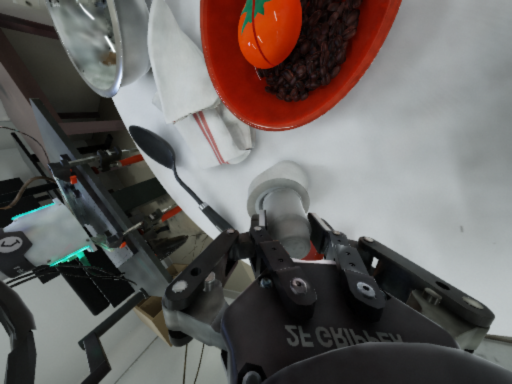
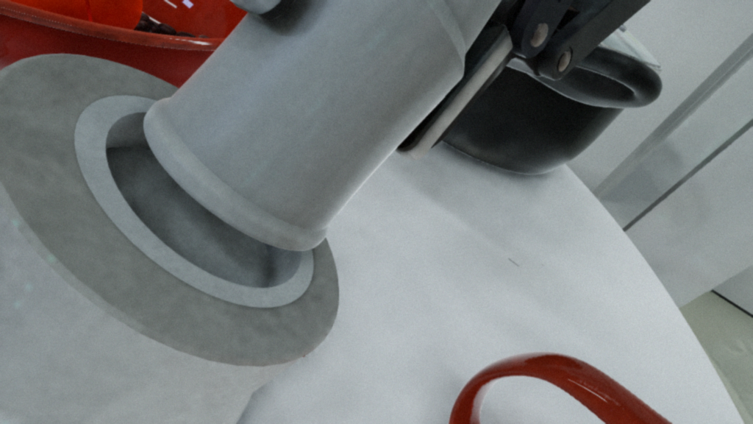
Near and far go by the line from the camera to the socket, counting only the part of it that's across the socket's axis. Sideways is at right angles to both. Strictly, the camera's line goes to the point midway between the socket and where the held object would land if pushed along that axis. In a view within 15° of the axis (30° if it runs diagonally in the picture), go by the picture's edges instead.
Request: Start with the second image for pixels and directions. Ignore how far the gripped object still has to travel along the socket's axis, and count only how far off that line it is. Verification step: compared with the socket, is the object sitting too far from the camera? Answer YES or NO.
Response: YES

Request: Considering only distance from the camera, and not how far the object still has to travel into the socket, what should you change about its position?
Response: Move it closer to the camera

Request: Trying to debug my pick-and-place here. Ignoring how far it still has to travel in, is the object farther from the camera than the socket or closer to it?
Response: Farther

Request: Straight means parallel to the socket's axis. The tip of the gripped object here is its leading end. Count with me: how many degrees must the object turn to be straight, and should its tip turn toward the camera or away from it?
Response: 4 degrees, away from the camera.

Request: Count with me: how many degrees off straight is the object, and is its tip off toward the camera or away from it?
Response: 4 degrees, toward the camera.

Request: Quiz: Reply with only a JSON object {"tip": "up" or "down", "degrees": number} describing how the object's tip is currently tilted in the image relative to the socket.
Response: {"tip": "down", "degrees": 6}

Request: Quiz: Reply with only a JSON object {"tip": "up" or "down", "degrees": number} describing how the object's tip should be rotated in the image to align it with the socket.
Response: {"tip": "up", "degrees": 6}

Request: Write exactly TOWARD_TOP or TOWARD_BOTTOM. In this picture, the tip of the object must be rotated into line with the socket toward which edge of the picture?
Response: TOWARD_TOP
